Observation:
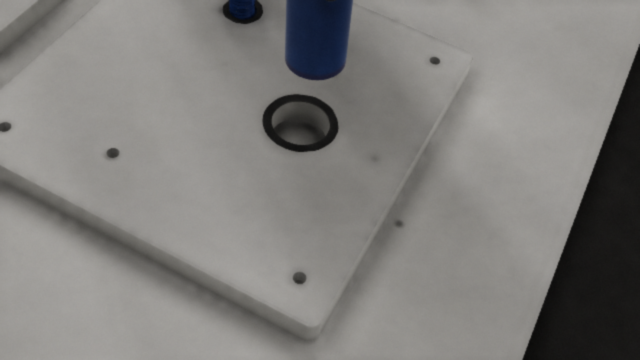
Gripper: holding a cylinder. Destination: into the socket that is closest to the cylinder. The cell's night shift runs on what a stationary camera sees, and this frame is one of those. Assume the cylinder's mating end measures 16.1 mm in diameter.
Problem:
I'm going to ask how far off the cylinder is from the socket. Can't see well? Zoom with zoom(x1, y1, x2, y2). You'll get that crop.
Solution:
zoom(190, 0, 420, 230)
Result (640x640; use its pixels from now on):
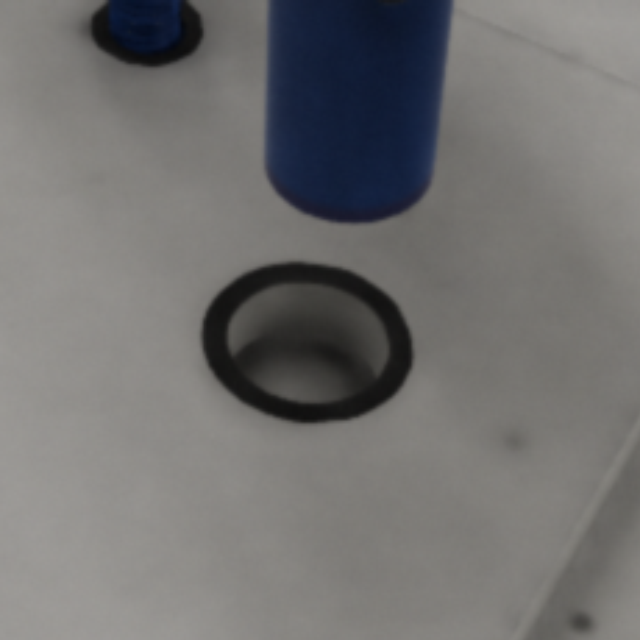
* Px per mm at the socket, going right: 9.8
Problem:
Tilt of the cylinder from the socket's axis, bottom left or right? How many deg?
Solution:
Right, 3.6 degrees
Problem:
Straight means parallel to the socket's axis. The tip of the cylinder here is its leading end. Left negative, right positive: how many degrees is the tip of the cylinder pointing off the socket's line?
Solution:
3.6°
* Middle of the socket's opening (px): (308, 340)
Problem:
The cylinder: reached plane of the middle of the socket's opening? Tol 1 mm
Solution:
No
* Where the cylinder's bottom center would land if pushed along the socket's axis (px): (323, 338)
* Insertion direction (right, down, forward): [-0.11, 0.60, 0.79]
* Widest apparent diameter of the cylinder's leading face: 171 px
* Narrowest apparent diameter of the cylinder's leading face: 120 px
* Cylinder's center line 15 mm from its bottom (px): (356, 42)
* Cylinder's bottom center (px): (349, 165)
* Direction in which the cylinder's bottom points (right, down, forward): [-0.05, 0.60, 0.80]
